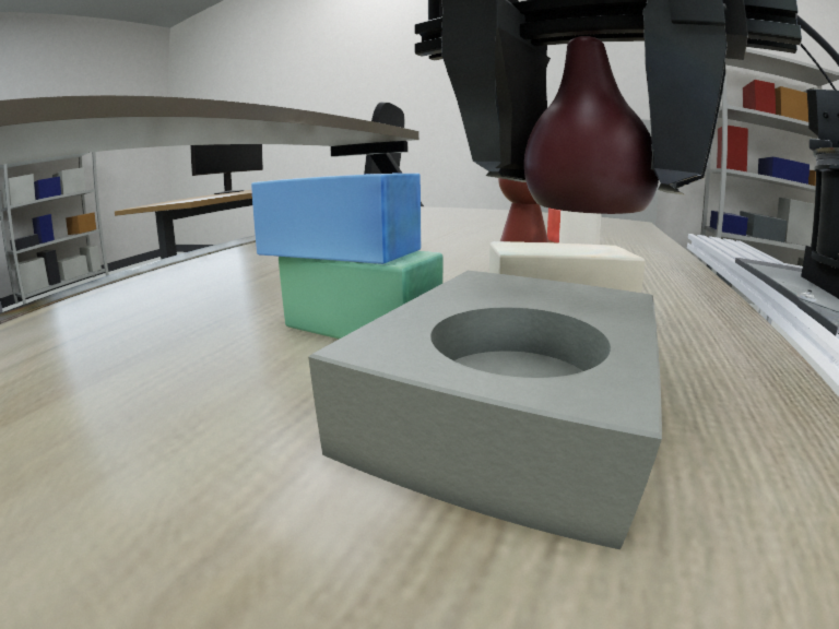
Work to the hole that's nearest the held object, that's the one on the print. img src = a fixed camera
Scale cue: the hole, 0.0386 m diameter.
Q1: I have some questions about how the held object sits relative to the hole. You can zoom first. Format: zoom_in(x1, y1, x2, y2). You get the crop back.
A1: zoom_in(200, 0, 720, 520)
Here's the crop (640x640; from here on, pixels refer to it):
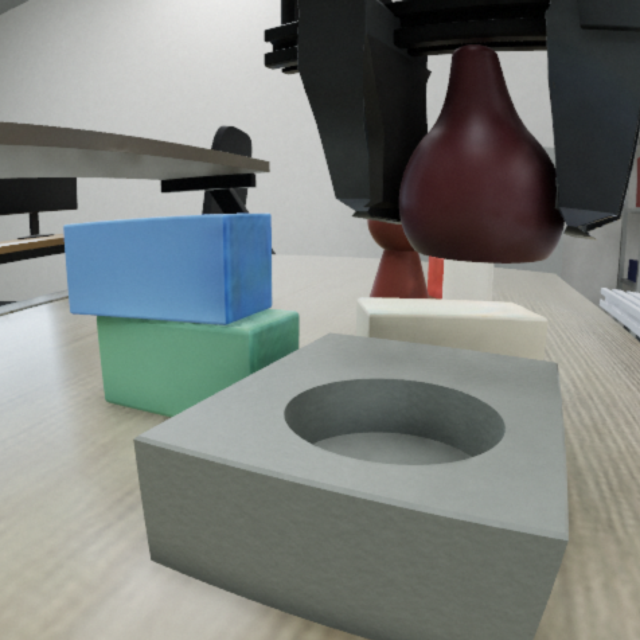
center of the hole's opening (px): (395, 413)
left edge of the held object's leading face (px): (409, 247)
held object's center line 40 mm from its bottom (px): (474, 49)
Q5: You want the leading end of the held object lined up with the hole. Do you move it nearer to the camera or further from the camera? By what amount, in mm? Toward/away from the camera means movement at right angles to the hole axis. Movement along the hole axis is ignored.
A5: nearer, 22.0 mm
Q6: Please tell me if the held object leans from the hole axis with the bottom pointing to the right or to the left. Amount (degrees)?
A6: right, 2 degrees
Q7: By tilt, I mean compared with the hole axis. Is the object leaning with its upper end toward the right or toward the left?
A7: Its upper end is leaning toward the left.
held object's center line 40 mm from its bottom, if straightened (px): (481, 54)
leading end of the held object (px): (481, 249)
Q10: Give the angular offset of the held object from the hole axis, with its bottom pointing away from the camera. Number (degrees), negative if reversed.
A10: 6
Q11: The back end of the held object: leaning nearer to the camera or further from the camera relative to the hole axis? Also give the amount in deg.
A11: nearer, 6 degrees
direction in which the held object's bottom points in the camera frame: [0.09, 0.91, 0.41]
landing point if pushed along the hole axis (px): (471, 382)
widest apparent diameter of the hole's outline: 221 px
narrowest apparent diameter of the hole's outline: 85 px
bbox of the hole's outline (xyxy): [283, 378, 504, 465]
